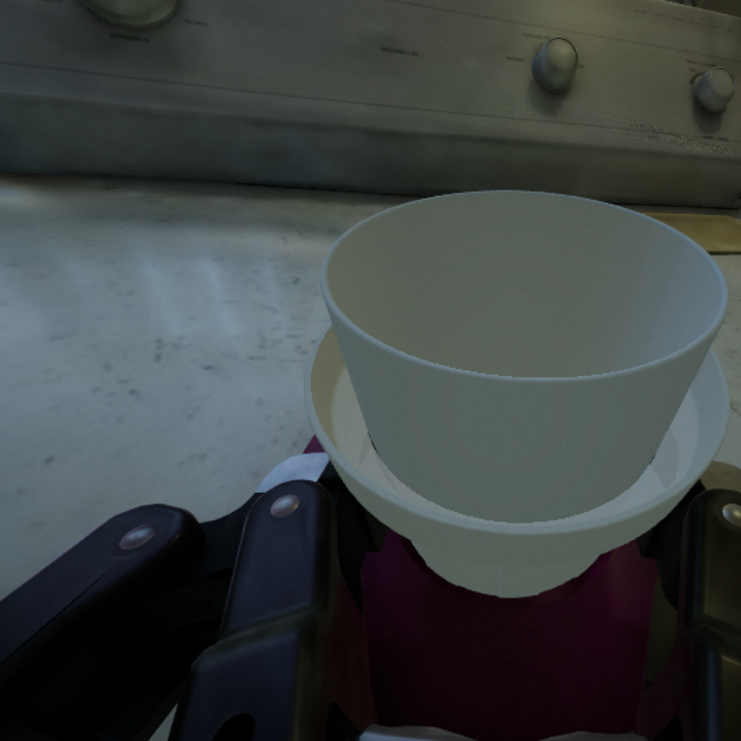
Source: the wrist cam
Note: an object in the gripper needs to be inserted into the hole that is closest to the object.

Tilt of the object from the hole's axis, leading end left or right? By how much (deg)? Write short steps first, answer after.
Leading end at x=507, y=485
50 mm back along its center line: x=518, y=334
If it were straight, that would be at x=544, y=335
The difference has a component of 25.5 px left
At about 5.59 px/mm, that's 25.5 / 5.59 = 4.6 mm
Its back end leans asin(4.6 / 50) = 5° that way, so its leading end points right
Answer: right, 5°
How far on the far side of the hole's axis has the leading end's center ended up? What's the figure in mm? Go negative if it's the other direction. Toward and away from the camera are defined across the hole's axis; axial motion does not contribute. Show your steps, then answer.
Leading end at x=507, y=485, hole at x=508, y=481
Gap along the axis ≈ 4.7 mm
Pushed straight in, it lands at x=505, y=494
Its miss has a component of 13.6 px toward the camera
Scale that way ≈ 3.0 px/mm
Offset = 13.6 / 3.0 = 4.5 mm
Answer: -4.5
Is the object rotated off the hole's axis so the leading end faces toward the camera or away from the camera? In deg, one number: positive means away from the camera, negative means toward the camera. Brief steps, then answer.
Leading end at x=507, y=485
50 mm back along its center line: x=518, y=334
If it were straight, that would be at x=544, y=335
The difference has a component of 3.7 px toward the camera
At about 3.21 px/mm, that's 3.7 / 3.21 = 1.2 mm
Its back end leans asin(1.2 / 50) = 1° that way, so its leading end points away from the camera
Answer: 1
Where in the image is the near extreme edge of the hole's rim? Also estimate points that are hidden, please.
x=478, y=602
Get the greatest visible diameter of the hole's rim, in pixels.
236 px
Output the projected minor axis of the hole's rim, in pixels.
204 px
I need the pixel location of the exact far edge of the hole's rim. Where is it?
x=527, y=402
